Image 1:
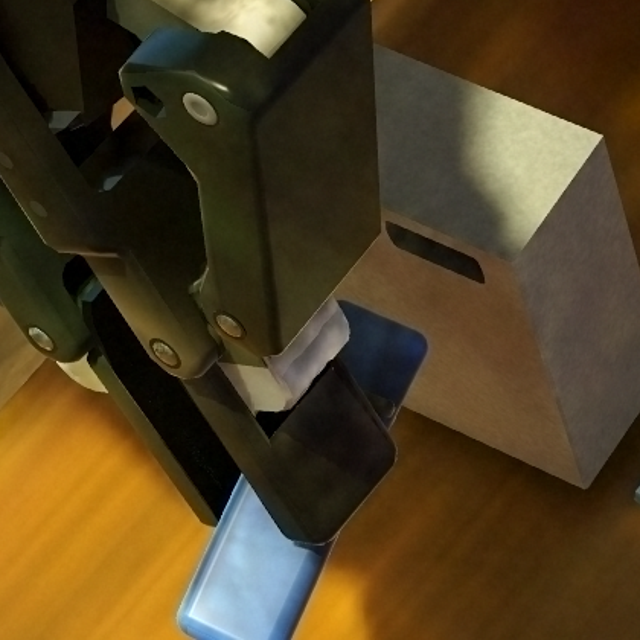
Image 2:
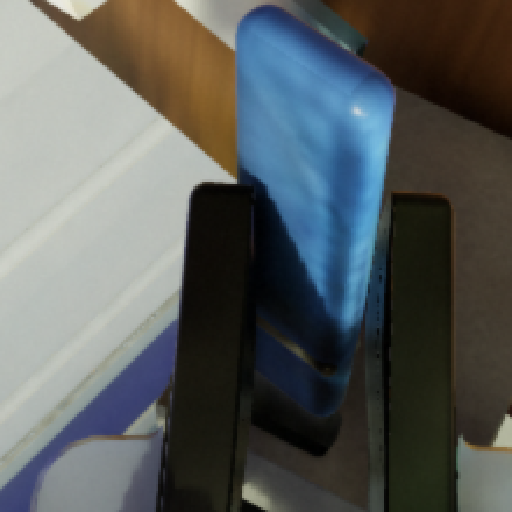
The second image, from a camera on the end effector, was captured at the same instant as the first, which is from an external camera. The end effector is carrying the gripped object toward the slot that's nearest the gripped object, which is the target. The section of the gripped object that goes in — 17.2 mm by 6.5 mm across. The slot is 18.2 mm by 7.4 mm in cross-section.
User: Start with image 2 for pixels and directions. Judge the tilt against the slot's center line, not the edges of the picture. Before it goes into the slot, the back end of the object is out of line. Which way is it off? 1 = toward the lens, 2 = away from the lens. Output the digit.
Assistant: 2
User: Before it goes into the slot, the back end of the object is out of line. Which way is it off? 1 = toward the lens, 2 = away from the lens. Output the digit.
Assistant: 2
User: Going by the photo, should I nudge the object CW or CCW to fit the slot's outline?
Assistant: Nudge it 15° CCW.
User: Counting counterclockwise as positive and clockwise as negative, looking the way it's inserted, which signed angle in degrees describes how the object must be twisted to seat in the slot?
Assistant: 15°
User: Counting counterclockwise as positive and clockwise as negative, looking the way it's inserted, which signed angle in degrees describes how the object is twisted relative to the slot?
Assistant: -15°
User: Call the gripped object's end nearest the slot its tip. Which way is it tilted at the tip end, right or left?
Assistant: right
